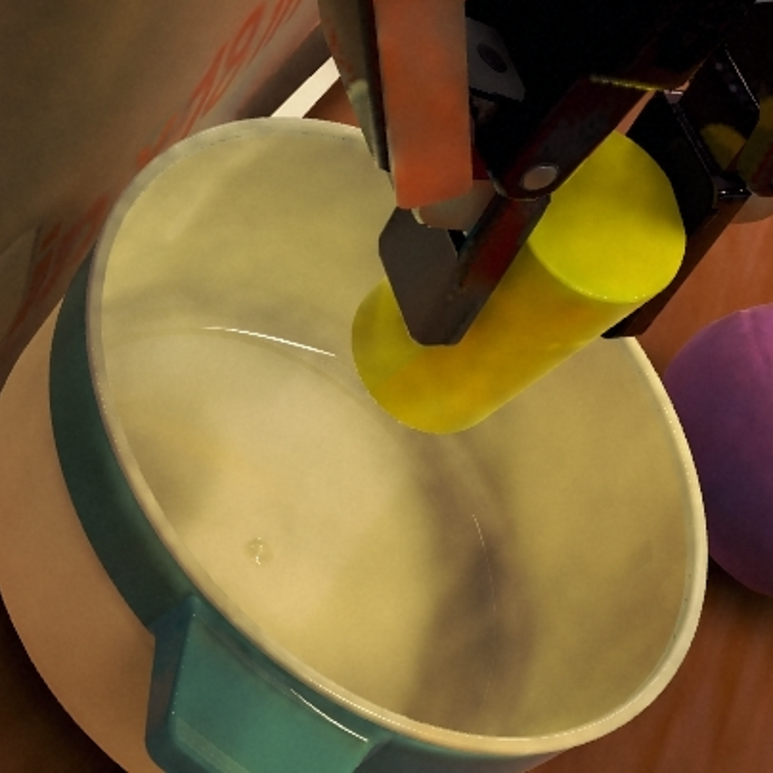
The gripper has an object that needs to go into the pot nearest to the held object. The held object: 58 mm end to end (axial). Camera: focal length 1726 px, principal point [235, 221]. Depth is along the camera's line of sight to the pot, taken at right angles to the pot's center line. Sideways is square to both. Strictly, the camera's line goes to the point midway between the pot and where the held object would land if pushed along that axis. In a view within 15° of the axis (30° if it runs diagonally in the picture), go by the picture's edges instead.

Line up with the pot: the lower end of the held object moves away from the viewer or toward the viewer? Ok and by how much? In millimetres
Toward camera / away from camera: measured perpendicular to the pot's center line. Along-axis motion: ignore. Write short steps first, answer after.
Leading end at [427, 353], pot at [418, 399]
Gap along the axis ≈ 4.1 mm
Pushed straight in, it lands at [414, 365]
Its miss has a component of 20.6 px away from the viewer
Scale that way ≈ 3.82 px/mm
Offset = 20.6 / 3.82 = 5.4 mm
=> 5.4 mm toward
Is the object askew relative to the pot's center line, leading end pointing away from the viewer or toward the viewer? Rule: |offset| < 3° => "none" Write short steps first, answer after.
Leading end at [427, 353]
50 mm back along its center line: [572, 232]
If it were straight, that would be at [604, 182]
The difference has a component of 47.8 px toward the viewer
At about 3.69 px/mm, that's 47.8 / 3.69 = 13.0 mm
Its rear end leans asin(13.0 / 50) = 15° that way, so its leading end points away from the viewer
=> Away
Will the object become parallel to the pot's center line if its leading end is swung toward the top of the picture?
No
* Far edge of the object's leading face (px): [478, 307]
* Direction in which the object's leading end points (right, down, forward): [-0.34, 0.42, 0.84]
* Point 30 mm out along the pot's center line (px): [519, 304]
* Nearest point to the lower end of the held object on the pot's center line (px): [431, 387]
